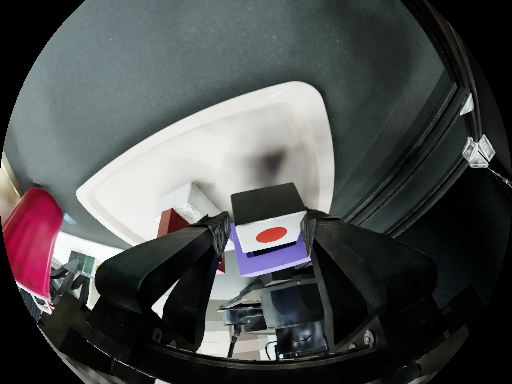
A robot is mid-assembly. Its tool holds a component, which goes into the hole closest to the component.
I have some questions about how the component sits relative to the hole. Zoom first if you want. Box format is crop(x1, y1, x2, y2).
crop(220, 170, 320, 270)
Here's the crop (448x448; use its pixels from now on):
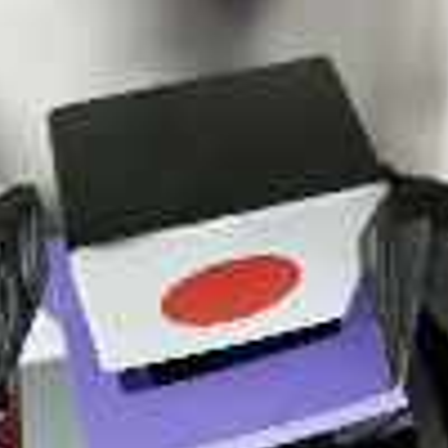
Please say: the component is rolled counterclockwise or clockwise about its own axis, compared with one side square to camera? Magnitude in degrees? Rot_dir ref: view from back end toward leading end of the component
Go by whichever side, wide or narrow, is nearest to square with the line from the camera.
Counterclockwise, 12 degrees
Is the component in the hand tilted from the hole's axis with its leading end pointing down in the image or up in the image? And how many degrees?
Down, 13 degrees
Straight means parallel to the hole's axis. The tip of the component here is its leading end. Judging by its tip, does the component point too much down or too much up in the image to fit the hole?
down
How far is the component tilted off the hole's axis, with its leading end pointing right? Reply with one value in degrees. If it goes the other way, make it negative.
-11
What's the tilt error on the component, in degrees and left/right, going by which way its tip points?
11° left
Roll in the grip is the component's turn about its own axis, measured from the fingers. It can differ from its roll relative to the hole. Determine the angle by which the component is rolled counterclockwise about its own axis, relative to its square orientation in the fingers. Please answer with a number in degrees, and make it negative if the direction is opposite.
13
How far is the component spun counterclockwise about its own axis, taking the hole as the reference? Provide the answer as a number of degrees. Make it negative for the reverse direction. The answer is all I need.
1
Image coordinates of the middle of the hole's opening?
(216, 306)
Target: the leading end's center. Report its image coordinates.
(211, 288)
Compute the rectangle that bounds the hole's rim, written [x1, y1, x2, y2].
[97, 213, 344, 396]
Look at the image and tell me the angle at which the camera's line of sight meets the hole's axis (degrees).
17 degrees
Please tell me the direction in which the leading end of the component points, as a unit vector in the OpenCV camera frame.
[0.07, 0.65, 0.76]
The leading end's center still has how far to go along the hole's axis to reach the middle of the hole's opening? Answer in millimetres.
Can't tell exactly at this size: roughly 4 to 19 mm. A closer look would help.
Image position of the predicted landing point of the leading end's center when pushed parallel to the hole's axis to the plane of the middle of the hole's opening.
(227, 305)
